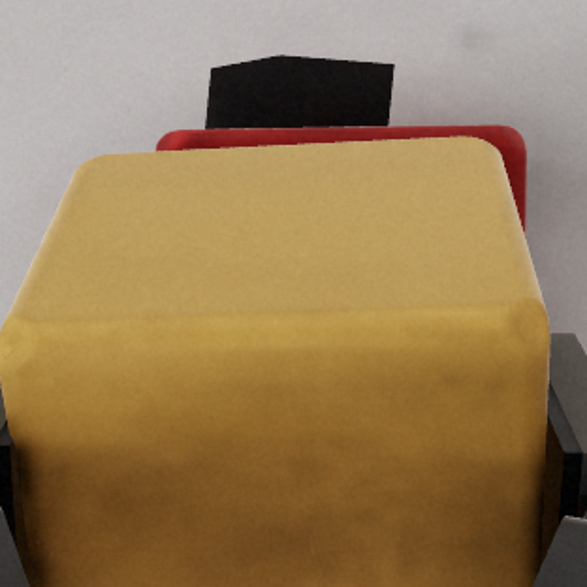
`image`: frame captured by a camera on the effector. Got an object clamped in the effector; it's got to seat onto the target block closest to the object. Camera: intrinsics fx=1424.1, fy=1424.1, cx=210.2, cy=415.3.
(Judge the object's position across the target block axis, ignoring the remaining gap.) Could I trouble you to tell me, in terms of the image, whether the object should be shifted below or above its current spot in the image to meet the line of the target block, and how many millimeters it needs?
Above, 1.8 mm
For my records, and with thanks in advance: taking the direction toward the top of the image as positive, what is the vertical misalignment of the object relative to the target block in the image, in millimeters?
-1.8 mm
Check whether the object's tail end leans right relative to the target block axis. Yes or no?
no
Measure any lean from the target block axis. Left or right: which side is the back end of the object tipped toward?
Left
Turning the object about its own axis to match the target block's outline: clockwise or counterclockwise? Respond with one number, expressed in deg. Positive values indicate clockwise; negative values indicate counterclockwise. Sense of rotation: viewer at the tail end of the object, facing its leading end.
2
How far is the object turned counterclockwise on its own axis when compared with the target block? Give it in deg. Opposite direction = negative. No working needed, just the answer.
2
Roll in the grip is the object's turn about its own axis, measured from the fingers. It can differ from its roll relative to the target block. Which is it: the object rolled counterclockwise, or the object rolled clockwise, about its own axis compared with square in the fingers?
counterclockwise
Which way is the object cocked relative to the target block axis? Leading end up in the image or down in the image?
up
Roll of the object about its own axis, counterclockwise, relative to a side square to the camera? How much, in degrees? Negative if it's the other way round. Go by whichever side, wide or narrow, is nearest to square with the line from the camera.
6
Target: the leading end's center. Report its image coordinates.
(294, 329)
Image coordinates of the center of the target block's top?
(341, 311)
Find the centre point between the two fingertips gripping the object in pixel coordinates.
(289, 426)
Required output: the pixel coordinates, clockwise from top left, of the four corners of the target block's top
(155, 130), (528, 124), (524, 490), (160, 492)
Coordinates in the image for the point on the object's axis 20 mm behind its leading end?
(289, 410)
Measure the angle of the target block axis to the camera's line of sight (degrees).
3
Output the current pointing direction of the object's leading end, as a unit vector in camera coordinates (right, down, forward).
[0.08, -0.49, 0.87]
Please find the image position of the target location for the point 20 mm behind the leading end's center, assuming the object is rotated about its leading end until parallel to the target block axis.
(297, 337)
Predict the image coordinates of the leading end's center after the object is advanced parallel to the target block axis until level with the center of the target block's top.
(293, 325)
